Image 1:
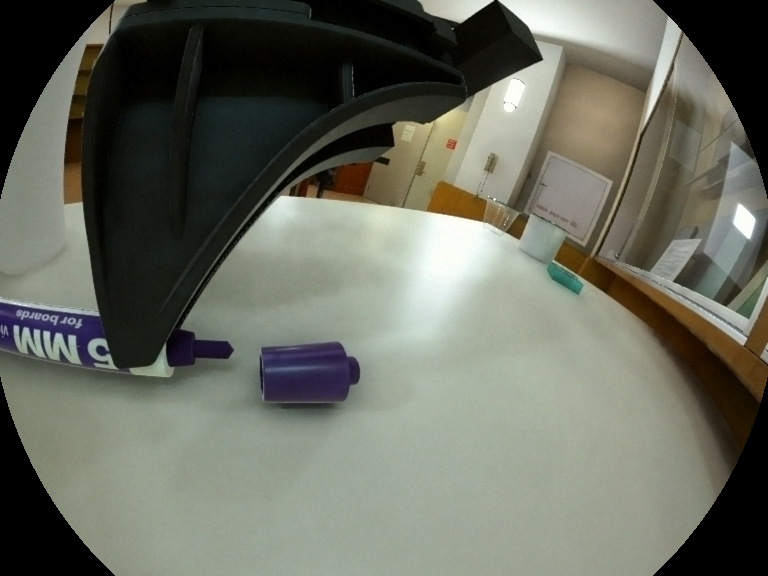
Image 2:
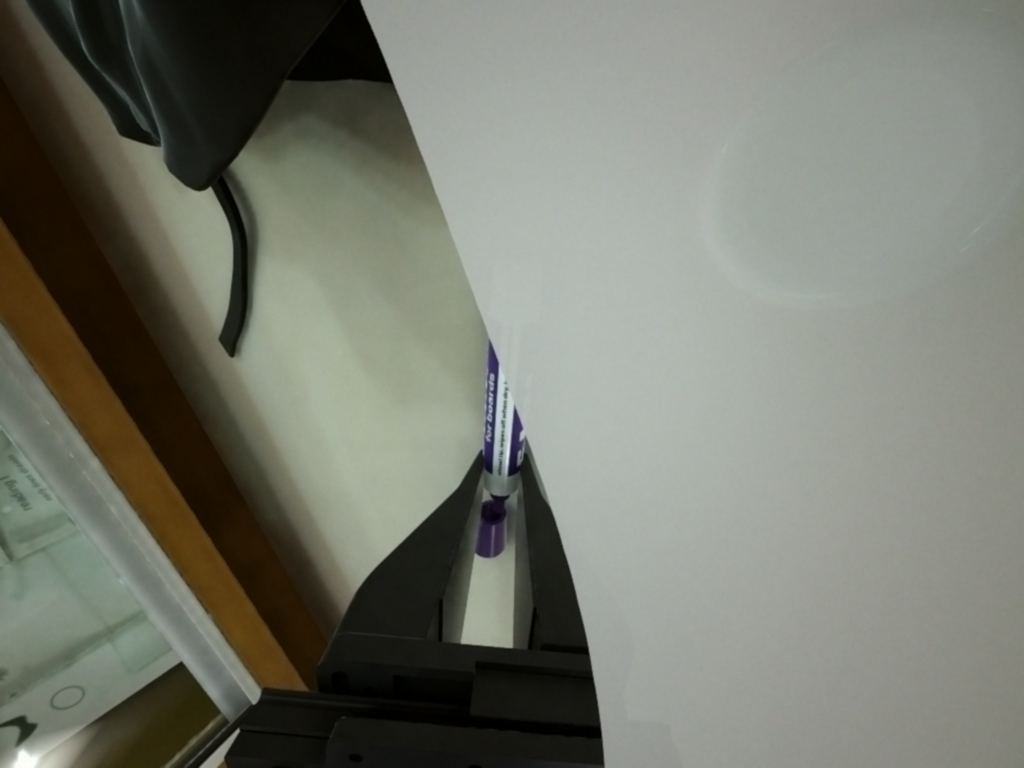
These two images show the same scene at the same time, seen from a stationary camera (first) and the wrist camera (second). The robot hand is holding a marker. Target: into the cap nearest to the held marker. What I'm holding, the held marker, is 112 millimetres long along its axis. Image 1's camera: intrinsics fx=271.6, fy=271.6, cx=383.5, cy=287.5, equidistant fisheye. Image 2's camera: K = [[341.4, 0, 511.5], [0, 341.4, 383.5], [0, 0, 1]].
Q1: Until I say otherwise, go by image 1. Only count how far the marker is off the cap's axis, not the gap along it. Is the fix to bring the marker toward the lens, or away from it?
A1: Toward the lens, 1.8 mm.
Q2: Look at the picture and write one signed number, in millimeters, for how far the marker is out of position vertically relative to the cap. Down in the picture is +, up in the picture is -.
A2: -6.7 mm
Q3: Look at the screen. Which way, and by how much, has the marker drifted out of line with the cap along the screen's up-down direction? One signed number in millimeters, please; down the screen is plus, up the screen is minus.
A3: -6.7 mm
